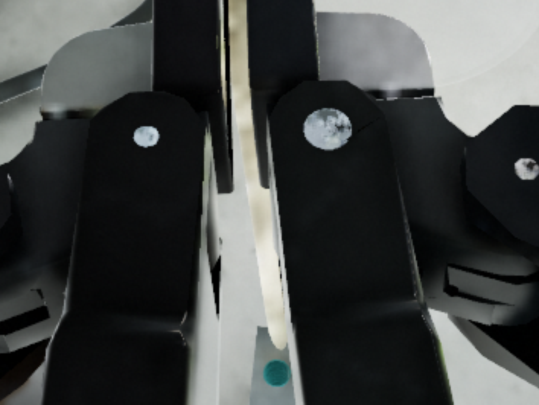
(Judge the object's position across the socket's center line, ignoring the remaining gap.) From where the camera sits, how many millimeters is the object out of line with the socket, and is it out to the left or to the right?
1.2 mm, to the right

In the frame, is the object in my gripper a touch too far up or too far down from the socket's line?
up

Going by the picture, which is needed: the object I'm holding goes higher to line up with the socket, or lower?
lower

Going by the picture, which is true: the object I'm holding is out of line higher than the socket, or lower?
higher
